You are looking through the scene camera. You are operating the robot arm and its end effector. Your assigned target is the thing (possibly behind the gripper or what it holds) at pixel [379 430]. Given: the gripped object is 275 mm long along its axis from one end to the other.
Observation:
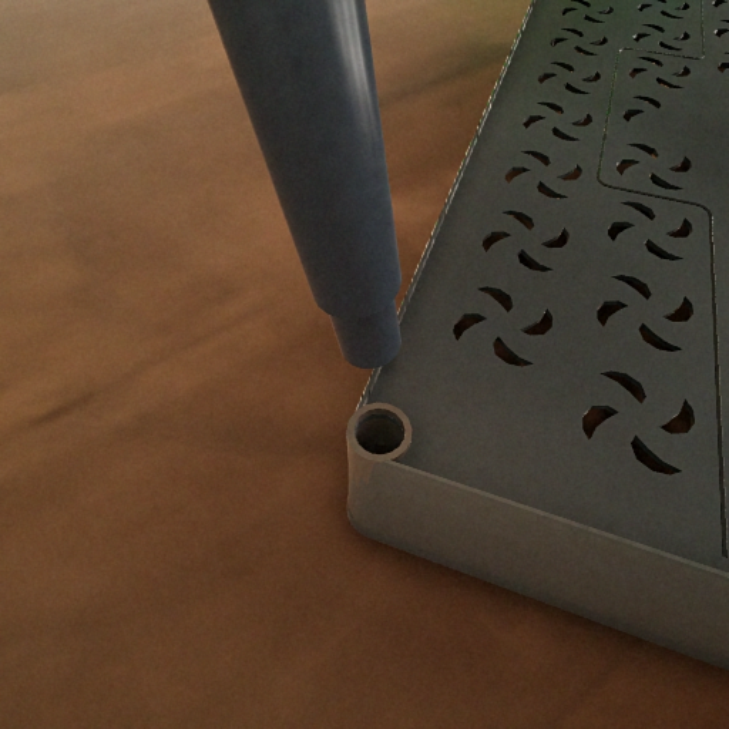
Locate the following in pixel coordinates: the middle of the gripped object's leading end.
(370, 343)
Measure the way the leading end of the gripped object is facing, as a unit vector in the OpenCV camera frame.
[0.15, 0.55, 0.82]
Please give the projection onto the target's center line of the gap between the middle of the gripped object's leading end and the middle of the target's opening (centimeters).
3.23 cm
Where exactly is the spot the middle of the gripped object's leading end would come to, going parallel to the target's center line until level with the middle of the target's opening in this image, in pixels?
(369, 419)
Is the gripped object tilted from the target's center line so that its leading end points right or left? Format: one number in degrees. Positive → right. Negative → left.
9
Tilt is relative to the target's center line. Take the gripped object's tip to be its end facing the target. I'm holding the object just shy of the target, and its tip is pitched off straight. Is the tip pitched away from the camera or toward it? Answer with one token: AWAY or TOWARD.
AWAY
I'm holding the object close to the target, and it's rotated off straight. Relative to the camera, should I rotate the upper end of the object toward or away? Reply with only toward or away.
away
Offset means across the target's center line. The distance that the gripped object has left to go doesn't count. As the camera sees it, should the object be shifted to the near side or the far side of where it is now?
the near side
